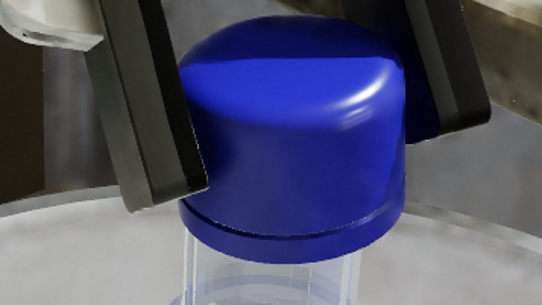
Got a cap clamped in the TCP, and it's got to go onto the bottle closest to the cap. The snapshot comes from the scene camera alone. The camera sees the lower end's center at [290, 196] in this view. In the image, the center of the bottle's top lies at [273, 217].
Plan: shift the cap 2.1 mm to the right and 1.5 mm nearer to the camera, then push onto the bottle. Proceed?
No. That move goes the wrong way. Swing the cap's top 5 degrees to the right and 5 degrees further from the camera, pivoting on its lower end. Move the cap 2.1 mm to the left and 1.5 mm nearer to the camera. Then guide it straight on.

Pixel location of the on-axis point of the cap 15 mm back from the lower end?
[286, 105]

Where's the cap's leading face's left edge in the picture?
[178, 198]

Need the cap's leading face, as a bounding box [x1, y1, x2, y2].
[178, 137, 404, 264]

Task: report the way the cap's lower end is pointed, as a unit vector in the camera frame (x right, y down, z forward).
[0.12, 0.81, 0.58]

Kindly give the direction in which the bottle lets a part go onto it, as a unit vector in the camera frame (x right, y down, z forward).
[0.02, 0.85, 0.52]

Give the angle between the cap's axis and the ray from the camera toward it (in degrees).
56

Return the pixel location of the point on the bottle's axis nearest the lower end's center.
[274, 201]

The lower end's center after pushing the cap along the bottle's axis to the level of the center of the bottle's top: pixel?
[288, 213]

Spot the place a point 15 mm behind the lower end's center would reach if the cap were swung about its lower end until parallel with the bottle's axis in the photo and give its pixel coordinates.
[296, 100]
